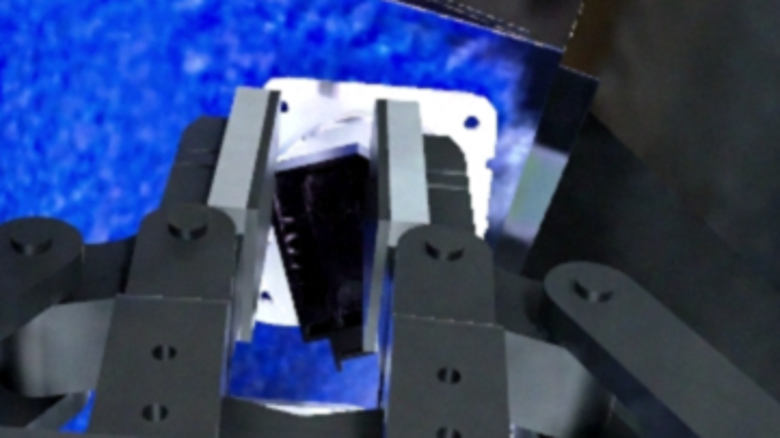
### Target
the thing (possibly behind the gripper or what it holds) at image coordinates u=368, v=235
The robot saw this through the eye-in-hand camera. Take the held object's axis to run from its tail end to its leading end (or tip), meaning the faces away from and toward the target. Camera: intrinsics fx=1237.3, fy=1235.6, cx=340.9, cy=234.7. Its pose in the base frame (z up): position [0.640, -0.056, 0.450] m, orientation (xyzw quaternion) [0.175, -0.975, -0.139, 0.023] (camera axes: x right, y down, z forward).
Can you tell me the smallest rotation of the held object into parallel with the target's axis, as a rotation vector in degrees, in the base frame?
[1, 0, 0]
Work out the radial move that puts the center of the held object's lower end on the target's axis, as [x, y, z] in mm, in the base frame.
[-5.2, -0.7, 0.0]
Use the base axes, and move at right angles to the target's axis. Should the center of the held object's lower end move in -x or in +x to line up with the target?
-x
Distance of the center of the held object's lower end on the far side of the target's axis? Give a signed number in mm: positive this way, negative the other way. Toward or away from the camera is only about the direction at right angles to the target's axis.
-1
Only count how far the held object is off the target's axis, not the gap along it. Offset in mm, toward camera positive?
1 mm
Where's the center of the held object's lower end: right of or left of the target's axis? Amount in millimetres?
5 mm left
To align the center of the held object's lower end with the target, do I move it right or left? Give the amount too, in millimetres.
5 mm right
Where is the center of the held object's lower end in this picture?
(338, 248)
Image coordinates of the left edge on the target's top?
(249, 238)
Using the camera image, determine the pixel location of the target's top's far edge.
(370, 347)
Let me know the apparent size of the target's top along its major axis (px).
238
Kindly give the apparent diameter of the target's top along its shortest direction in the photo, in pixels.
226
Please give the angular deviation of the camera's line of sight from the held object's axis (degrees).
17
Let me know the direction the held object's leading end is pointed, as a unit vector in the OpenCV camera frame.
[0.00, -0.29, 0.96]
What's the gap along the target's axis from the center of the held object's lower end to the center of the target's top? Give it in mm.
11 mm
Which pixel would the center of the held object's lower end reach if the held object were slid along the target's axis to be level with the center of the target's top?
(339, 229)
